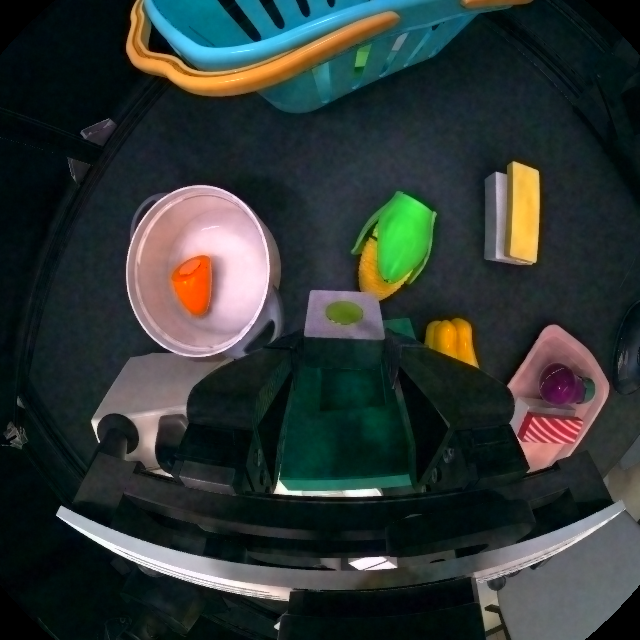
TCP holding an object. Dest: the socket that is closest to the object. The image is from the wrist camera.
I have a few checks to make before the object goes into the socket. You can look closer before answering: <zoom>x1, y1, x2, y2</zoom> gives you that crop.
<zoom>260, 280, 420, 440</zoom>
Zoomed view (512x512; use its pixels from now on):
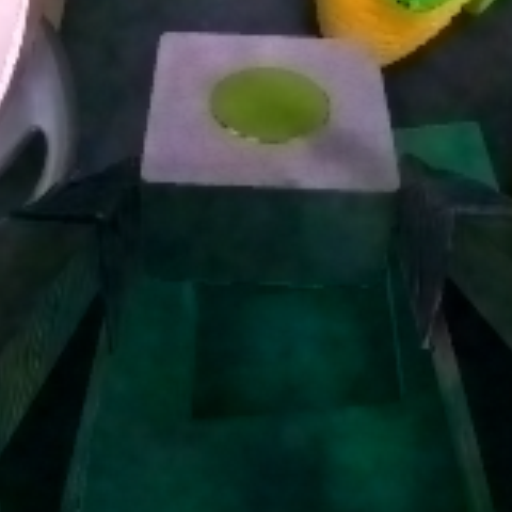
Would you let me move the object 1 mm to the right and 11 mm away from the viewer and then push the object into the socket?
No. That move goes the wrong way. Swing the object's rear end 11° to the left and 4° away from the viewer, pivoting on its leading end. Move the object 1 mm to the right and 11 mm toward the viewer. Then push it straight in.
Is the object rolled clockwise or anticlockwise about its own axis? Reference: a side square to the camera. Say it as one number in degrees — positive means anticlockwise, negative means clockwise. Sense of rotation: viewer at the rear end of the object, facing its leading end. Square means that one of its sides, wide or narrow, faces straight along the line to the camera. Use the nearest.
3
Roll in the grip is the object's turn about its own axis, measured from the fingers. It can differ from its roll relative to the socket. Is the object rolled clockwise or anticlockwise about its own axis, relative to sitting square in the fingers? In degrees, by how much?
clockwise, 1°
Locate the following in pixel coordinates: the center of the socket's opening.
[286, 323]
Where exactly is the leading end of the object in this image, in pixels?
[262, 202]
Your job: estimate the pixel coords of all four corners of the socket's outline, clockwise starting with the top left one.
[186, 255], [384, 236], [406, 401], [173, 420]
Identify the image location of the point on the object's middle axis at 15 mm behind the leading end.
[267, 134]
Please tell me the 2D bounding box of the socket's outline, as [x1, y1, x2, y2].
[173, 236, 406, 420]
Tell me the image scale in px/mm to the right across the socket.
5.8
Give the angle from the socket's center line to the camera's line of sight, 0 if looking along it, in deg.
40°
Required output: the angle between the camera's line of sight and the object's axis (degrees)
46°
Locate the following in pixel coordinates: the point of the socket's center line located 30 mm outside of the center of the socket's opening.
[265, 195]
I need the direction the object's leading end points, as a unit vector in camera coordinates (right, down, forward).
[-0.01, 0.77, 0.64]
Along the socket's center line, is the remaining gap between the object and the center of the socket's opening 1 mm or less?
no
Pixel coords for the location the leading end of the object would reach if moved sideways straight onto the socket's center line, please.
[274, 247]
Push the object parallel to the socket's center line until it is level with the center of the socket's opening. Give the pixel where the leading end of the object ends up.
[275, 277]
